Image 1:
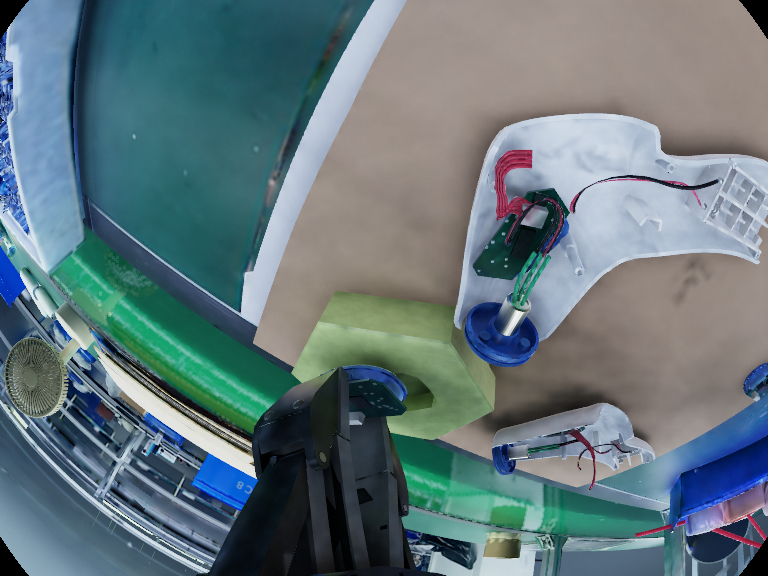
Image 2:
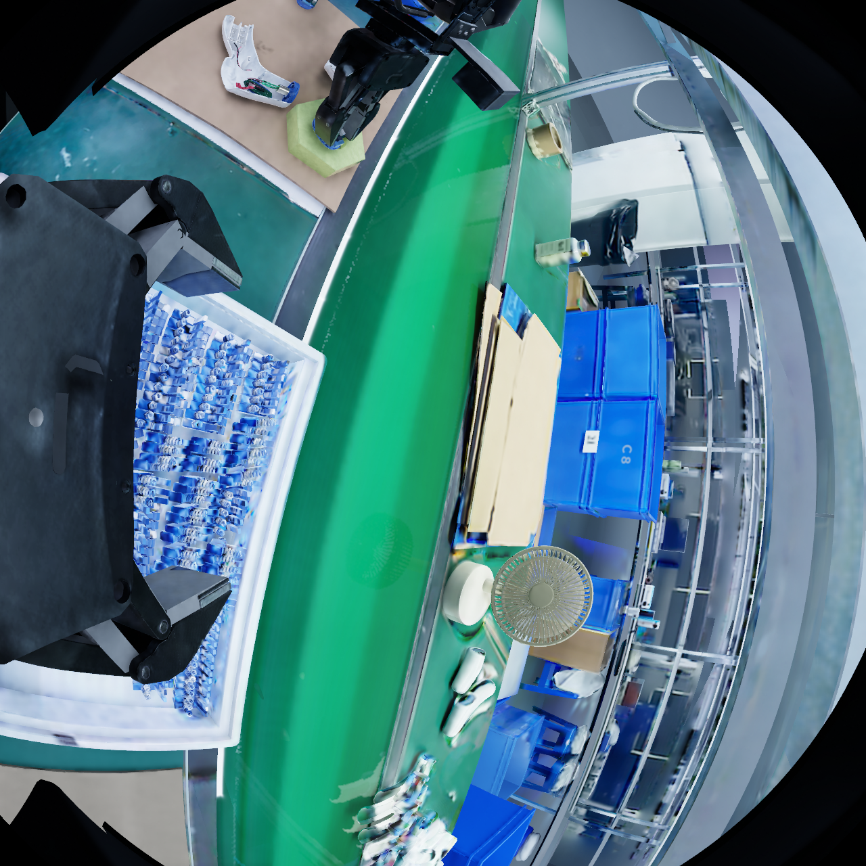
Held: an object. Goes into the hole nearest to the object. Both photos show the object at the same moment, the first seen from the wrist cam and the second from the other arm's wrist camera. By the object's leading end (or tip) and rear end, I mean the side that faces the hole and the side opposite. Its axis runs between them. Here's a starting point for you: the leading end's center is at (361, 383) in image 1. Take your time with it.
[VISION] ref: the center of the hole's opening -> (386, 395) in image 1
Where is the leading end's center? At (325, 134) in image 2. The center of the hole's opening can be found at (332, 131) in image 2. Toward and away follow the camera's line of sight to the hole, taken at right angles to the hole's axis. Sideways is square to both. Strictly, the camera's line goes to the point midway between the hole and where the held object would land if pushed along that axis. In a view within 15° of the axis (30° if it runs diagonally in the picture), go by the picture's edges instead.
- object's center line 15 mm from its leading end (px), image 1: (351, 409)
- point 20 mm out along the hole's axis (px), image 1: (376, 428)
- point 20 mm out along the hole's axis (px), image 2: (343, 123)
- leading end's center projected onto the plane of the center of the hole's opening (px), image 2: (323, 136)
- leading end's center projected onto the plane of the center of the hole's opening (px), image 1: (363, 376)
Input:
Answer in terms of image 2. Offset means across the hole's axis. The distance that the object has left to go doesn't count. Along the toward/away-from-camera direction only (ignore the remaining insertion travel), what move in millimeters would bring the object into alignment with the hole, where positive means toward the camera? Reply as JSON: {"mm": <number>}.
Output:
{"mm": -18.1}
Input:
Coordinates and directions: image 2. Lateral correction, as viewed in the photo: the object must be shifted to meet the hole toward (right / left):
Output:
Right
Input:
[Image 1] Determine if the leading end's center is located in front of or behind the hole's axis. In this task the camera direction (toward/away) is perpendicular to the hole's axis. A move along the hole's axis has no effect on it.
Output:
in front
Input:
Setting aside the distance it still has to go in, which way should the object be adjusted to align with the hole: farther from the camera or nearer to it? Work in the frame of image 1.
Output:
Farther
